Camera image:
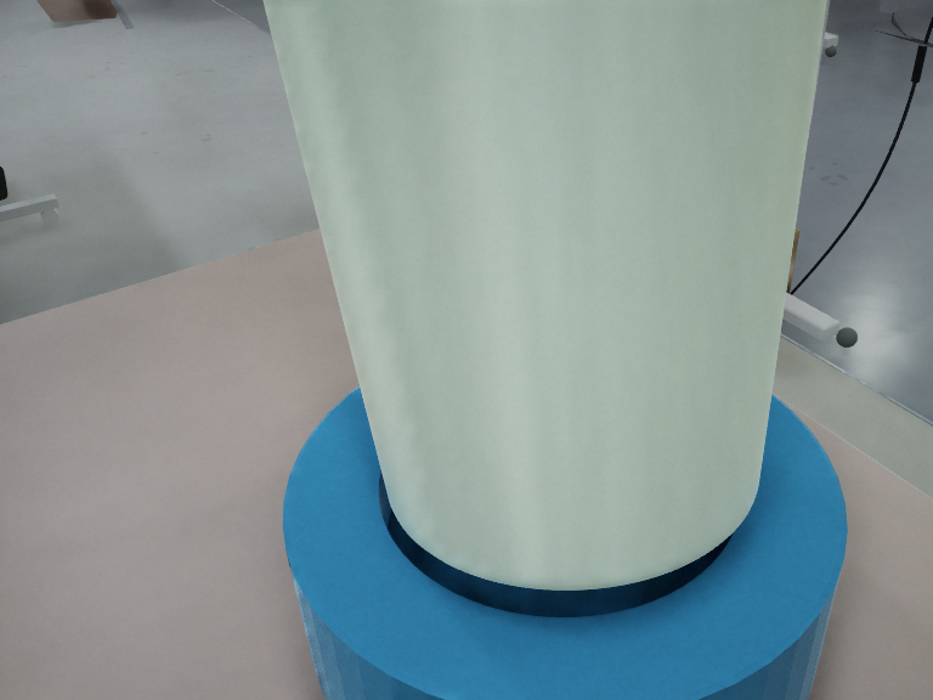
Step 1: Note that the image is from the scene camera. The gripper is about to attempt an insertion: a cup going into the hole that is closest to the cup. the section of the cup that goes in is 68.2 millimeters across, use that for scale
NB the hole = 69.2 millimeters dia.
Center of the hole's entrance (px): [556, 473]
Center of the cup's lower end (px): [570, 473]
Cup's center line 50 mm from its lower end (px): [552, 213]
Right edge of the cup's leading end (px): [754, 466]
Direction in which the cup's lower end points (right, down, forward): [0.11, 0.89, 0.44]
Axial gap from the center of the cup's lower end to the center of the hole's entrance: 6.3 mm
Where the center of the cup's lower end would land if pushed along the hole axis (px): [570, 498]
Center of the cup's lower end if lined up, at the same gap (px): [556, 449]
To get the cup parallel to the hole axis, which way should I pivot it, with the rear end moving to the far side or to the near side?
Near side
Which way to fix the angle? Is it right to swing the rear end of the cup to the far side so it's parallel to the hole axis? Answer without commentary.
No
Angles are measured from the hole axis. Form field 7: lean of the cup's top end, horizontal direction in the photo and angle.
Left, 3°
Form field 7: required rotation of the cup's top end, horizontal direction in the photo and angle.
Right, 3°
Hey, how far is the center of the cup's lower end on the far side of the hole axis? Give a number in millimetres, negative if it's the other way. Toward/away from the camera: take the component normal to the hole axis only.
-6.8
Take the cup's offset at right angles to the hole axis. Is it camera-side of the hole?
Yes.
